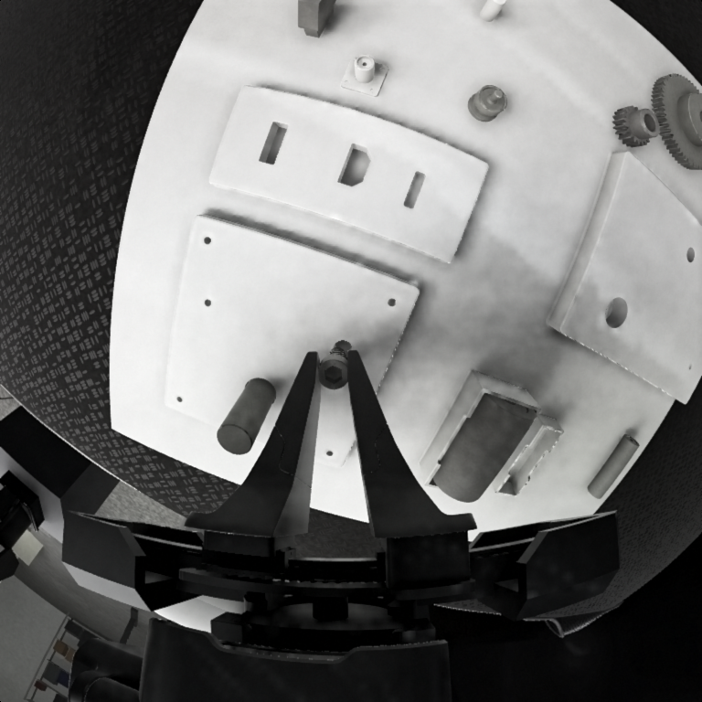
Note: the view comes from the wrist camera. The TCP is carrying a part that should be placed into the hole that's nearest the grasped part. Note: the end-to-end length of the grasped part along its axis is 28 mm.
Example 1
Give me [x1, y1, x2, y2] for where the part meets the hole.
[290, 300, 390, 400]
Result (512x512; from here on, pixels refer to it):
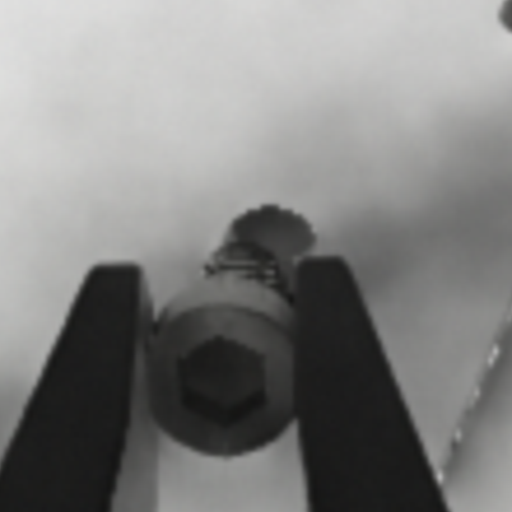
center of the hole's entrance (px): [270, 252]
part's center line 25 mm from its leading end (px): [224, 368]
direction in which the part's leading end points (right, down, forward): [0.02, -0.26, 0.97]
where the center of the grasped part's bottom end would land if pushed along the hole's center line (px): [242, 280]
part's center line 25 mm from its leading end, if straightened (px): [218, 402]
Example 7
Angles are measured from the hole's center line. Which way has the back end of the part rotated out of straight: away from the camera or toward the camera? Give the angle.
Toward the camera, 6.8°
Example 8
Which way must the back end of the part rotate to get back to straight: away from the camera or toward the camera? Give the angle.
Away from the camera, 6.8°
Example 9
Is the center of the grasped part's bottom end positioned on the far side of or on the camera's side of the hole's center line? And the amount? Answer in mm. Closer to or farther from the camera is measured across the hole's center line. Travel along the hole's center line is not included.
far side, 3.2 mm
